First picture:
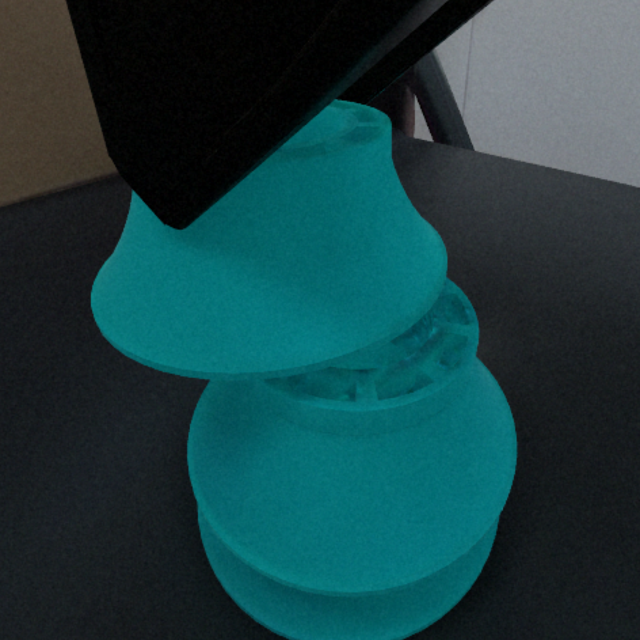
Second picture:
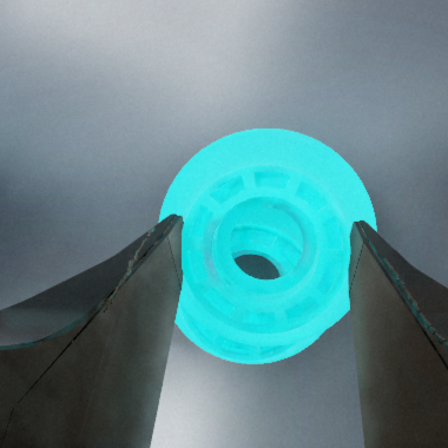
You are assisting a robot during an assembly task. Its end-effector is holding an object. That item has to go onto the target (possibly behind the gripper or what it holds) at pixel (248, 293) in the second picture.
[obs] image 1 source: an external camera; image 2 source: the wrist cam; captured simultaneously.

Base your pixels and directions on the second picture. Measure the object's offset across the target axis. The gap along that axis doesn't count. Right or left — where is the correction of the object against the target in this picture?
Left
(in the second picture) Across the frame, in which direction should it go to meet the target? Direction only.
left
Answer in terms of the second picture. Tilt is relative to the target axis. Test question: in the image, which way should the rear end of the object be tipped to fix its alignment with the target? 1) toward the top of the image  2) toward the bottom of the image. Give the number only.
2
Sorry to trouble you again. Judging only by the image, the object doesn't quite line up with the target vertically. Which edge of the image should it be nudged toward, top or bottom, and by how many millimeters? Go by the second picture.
Bottom, 18 mm
